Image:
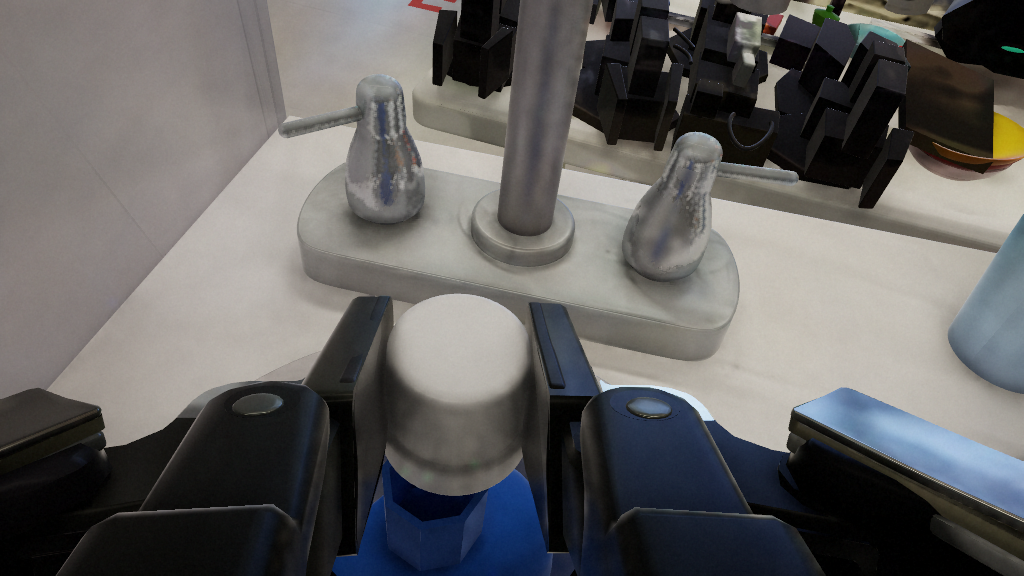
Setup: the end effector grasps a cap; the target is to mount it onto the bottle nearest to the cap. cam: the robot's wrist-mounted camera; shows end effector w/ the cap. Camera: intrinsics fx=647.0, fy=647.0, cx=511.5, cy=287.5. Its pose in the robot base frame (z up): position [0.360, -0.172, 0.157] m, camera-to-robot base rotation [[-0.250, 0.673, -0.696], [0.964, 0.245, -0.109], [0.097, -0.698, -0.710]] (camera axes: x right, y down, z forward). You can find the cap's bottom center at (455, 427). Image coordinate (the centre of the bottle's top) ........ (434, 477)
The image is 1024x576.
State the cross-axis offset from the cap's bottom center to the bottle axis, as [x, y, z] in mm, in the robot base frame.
[2.7, -2.6, 0.0]
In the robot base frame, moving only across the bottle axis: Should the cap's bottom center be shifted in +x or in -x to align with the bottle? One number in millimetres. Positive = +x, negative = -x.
2.7
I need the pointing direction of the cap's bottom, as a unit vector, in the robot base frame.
[-0.01, 0.00, -1.00]
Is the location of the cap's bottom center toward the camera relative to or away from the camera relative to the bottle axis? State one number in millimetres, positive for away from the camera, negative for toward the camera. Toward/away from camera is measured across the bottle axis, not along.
1.9
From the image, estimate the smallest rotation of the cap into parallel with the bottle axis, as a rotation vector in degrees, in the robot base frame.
[0, -1, 0]
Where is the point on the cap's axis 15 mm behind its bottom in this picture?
(458, 375)
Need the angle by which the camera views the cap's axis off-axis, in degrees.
32
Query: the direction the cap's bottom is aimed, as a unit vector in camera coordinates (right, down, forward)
[-0.10, 0.69, 0.72]
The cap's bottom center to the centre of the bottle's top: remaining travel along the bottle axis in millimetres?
14.2 mm
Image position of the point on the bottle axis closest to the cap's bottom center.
(435, 436)
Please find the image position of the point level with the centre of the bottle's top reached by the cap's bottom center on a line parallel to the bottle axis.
(452, 468)
